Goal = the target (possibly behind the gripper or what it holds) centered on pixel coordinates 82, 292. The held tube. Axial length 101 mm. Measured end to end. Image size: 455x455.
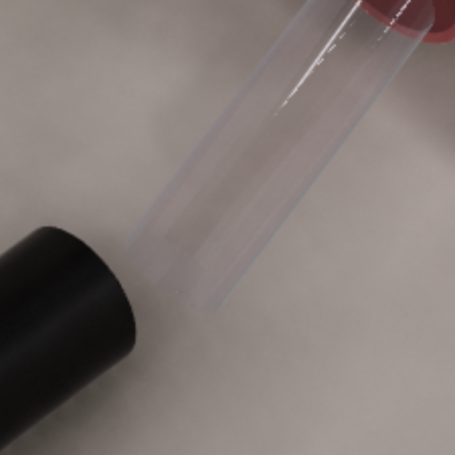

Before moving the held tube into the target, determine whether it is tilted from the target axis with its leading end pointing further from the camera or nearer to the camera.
further

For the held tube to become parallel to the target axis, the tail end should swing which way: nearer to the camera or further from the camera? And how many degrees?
further, 6 degrees

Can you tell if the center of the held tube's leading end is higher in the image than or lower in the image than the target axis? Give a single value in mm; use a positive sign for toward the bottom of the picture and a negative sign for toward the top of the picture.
3.3

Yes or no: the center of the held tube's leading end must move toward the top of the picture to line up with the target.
yes

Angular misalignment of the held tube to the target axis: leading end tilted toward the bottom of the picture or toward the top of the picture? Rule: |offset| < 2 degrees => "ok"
down

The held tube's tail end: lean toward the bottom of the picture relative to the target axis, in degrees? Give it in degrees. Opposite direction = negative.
-15
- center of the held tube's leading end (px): (173, 272)
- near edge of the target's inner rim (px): (107, 272)
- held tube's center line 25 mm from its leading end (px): (332, 63)
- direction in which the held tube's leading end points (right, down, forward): [-0.56, 0.75, -0.35]
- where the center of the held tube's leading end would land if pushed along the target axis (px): (100, 327)
